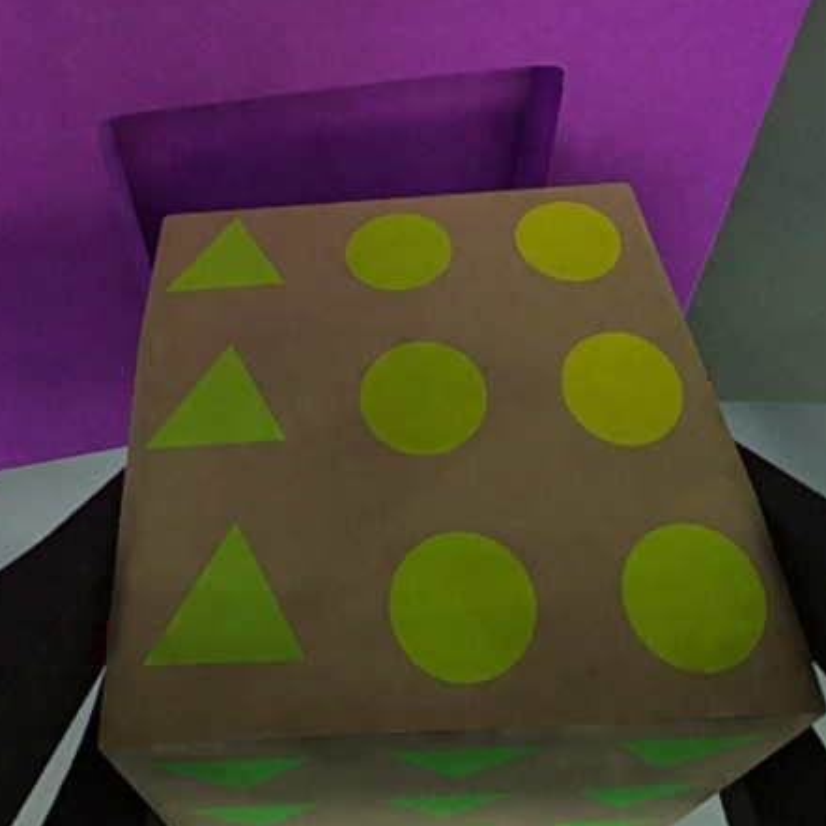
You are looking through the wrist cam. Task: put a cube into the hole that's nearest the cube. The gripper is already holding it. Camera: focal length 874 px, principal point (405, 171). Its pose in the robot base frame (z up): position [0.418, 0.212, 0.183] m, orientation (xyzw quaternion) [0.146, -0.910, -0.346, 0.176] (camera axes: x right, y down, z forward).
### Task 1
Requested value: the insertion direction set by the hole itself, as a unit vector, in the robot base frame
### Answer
[0.00, 0.00, -1.00]
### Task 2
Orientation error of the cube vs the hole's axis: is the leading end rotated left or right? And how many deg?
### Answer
10° right
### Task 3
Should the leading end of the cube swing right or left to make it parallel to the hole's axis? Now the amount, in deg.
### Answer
10° left
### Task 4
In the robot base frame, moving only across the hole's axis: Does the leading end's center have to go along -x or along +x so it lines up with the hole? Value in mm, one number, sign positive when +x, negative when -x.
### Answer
6.7
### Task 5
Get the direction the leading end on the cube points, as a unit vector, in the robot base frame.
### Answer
[-0.15, -0.08, -0.98]
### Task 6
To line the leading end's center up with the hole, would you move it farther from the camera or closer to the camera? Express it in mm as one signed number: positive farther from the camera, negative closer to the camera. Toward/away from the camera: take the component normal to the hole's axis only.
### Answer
-3.1
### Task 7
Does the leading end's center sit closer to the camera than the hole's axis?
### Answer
no
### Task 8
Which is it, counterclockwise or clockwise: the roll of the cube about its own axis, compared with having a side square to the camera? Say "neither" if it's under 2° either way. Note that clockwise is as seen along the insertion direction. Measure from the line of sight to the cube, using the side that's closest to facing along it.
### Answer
neither
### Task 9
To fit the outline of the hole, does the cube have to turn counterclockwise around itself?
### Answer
no
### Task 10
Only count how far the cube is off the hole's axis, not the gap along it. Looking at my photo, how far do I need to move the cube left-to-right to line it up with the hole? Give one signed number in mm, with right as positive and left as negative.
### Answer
-5.9 mm
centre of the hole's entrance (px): (347, 246)
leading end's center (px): (409, 331)
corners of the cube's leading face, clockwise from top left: (162, 213), (633, 179), (588, 416), (248, 440)
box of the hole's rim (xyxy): [88, 58, 569, 394]
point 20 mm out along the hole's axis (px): (372, 354)
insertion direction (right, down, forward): [-0.22, -0.68, 0.70]
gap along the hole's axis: 15.7 mm
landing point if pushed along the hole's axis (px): (387, 249)
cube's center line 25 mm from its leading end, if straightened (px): (454, 494)
